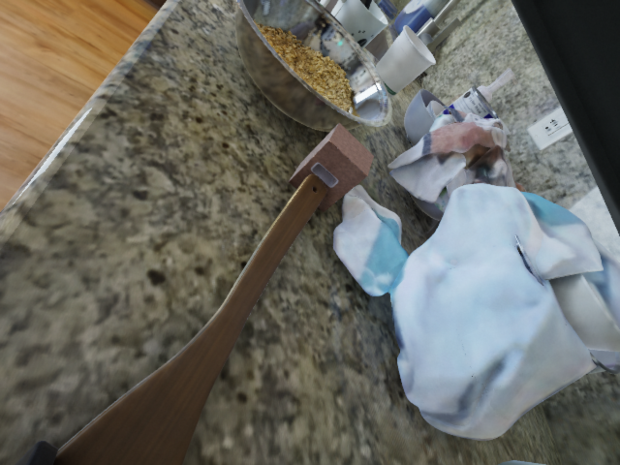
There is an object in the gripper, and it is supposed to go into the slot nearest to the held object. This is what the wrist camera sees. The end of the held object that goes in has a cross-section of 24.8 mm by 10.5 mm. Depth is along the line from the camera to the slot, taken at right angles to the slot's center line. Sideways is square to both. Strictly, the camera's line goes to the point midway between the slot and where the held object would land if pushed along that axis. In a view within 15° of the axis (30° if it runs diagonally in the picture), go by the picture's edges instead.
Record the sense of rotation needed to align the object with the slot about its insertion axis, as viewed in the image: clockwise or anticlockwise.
anticlockwise

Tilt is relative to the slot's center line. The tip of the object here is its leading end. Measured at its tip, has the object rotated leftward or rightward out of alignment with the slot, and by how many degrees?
Rightward, 3.8°

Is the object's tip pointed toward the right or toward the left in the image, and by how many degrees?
Toward the right, 3.8°

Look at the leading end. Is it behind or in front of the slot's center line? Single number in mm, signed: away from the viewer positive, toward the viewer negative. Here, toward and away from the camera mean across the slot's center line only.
9.3

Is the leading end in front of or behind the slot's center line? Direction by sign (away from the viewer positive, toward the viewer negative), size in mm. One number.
9.3

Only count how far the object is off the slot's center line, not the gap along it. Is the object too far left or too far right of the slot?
left
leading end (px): [318, 182]
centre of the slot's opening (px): [324, 175]
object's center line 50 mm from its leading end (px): [299, 209]
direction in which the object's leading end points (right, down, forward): [0.35, -0.60, 0.72]
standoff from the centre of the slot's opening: 1.9 mm
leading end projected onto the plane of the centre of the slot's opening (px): [318, 181]
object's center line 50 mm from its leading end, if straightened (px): [303, 210]
